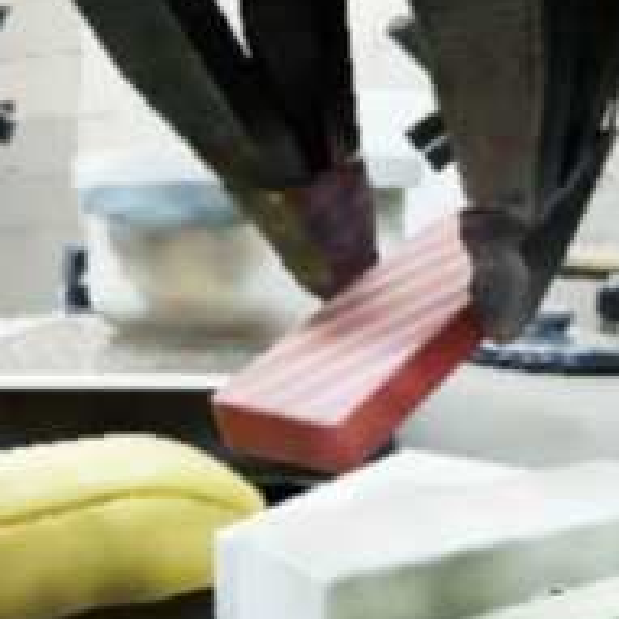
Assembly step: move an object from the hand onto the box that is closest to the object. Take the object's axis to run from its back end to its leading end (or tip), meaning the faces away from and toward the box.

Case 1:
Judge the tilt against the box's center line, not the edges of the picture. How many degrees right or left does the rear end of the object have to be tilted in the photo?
12° right.

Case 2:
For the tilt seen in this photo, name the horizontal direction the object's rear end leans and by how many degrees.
Left, 12°

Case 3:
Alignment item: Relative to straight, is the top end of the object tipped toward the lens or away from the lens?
The top end is tipped 21° toward the lens.

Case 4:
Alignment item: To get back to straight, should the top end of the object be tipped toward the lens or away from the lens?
The top end should be tipped 21° away from the lens.

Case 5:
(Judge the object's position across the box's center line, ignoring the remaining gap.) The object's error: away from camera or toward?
Toward the camera.

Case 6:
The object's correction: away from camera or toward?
Away from the camera.

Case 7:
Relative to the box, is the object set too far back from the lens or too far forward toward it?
Too far forward toward the lens, 3 mm.
